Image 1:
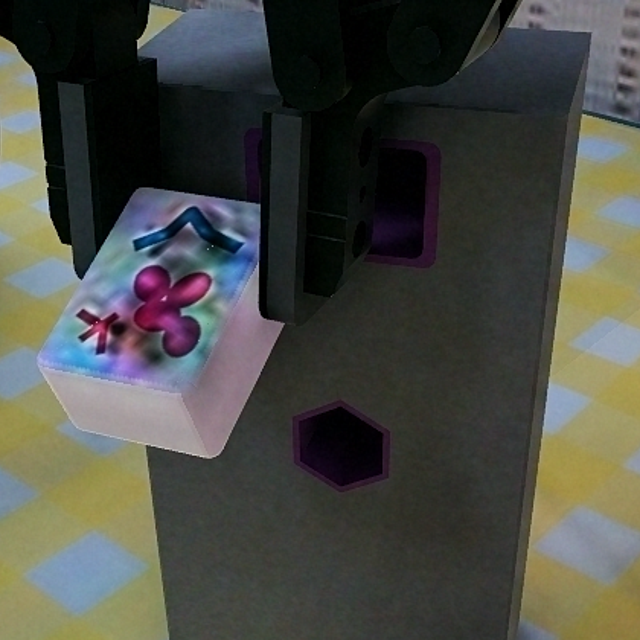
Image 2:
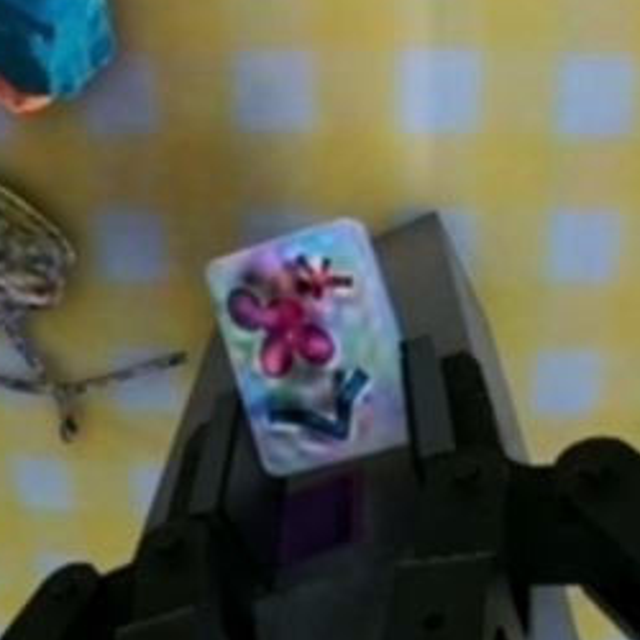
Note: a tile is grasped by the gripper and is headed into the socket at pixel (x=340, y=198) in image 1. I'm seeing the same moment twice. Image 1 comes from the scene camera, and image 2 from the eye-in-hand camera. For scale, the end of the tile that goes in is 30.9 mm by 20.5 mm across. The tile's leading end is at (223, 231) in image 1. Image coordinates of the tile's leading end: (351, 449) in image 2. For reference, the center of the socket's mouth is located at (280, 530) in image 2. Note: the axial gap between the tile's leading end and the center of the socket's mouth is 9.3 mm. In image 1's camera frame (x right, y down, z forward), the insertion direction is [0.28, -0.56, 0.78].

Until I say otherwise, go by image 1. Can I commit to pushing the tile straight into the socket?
No. Tilt the tile's rear end 6.8 deg to the right and 21.9 deg toward the top of the picture, pivoting on its leading end. Turn it 3.0 deg clockwise, as seen from its rear end. Move the tile 19.9 mm to the right and 5.1 mm toward the top of the picture. Then slide it straight in.
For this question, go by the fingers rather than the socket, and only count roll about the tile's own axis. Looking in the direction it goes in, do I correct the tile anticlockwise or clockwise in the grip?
clockwise
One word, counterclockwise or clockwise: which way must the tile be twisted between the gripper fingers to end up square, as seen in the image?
clockwise
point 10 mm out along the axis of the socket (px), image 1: (326, 221)
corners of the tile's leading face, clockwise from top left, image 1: (136, 181), (286, 203), (308, 281), (168, 257)
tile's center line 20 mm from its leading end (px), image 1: (178, 312)
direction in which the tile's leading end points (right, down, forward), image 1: [0.37, -0.80, 0.47]
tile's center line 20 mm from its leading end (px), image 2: (321, 351)
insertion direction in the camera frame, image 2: [0.44, 0.84, 0.31]
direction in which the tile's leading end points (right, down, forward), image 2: [0.28, 0.96, -0.03]
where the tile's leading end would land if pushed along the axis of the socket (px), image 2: (371, 483)
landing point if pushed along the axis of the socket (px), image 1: (239, 211)
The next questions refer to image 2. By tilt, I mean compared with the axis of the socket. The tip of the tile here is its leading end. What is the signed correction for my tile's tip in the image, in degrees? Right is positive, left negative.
14.7°
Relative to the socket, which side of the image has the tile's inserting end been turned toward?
Left
